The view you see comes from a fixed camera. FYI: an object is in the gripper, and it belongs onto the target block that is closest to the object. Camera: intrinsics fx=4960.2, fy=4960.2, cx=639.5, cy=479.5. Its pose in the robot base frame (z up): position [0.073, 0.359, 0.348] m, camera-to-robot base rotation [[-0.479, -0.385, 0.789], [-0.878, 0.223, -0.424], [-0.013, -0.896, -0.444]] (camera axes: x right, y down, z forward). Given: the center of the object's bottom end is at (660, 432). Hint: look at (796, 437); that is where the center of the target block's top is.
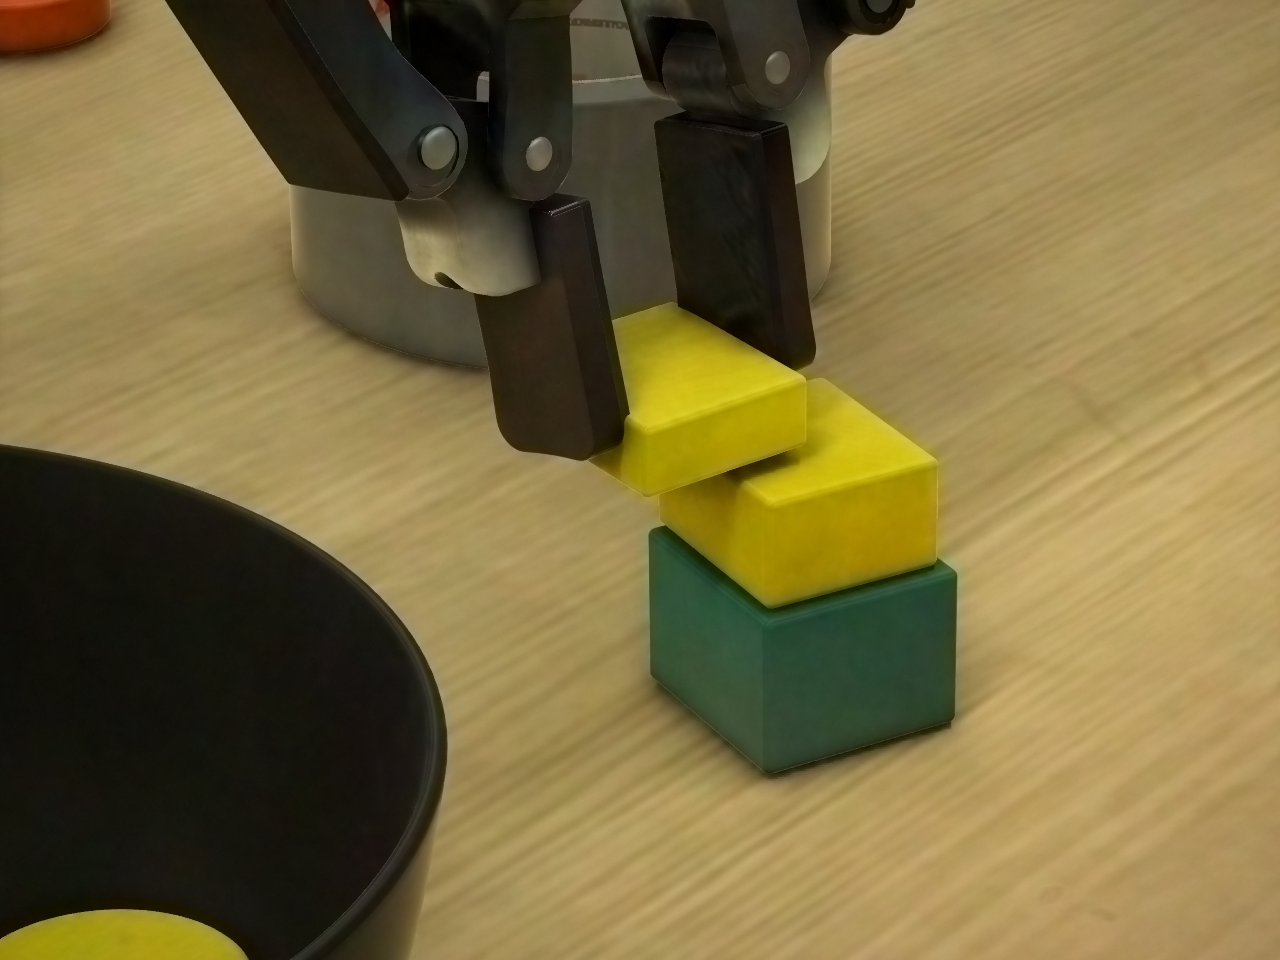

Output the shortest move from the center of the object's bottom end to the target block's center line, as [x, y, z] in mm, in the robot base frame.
[-6.9, -18.1, 0.0]

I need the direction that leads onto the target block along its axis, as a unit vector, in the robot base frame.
[0.00, 0.00, -1.00]

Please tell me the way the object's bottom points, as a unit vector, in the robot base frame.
[0.01, -0.01, -1.00]

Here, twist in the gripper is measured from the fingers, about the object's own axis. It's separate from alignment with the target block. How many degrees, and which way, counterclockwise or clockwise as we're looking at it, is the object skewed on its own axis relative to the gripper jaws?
6 degrees clockwise

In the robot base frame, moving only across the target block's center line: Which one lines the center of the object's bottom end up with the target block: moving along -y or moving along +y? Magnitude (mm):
18.1 mm -y

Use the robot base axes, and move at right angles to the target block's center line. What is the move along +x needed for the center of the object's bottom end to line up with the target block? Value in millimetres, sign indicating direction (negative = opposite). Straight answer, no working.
-6.9

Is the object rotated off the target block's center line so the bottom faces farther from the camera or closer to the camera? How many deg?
1° farther

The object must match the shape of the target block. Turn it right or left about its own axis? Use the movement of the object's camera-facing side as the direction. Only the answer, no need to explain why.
left

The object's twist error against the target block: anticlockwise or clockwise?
The twist error is anticlockwise.

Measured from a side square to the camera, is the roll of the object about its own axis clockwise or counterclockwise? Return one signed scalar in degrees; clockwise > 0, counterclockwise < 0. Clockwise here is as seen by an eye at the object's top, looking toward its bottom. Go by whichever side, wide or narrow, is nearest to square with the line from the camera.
-35

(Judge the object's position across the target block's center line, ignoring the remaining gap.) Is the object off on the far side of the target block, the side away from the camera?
No

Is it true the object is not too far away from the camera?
Yes

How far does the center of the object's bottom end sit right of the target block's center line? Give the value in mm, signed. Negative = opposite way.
-19.1

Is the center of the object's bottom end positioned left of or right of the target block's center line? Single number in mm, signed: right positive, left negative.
-19.1
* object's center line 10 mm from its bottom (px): (659, 368)
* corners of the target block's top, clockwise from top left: (653, 415), (824, 373), (942, 458), (767, 504)
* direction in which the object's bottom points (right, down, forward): [0.02, 0.89, 0.45]
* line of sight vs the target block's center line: 64°
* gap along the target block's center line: 2.2 mm
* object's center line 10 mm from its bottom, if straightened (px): (659, 368)
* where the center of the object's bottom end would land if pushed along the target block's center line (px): (660, 446)
